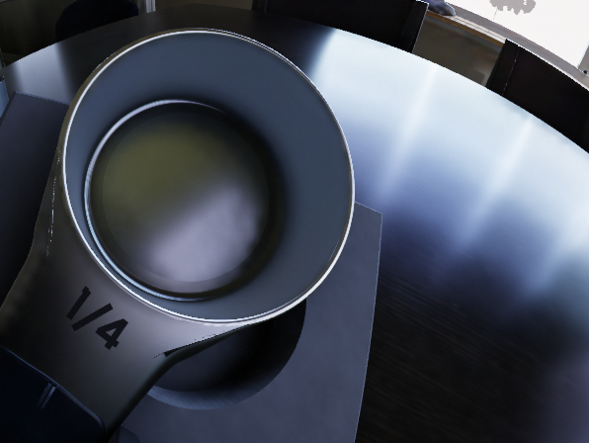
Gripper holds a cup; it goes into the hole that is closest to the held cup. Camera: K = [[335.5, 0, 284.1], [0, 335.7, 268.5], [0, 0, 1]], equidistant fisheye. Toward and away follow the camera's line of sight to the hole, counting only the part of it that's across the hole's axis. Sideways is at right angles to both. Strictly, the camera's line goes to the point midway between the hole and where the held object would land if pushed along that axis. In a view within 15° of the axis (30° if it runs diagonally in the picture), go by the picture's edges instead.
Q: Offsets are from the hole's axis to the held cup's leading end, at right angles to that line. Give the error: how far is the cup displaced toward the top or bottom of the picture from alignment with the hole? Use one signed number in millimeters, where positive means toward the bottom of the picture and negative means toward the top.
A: -26 mm
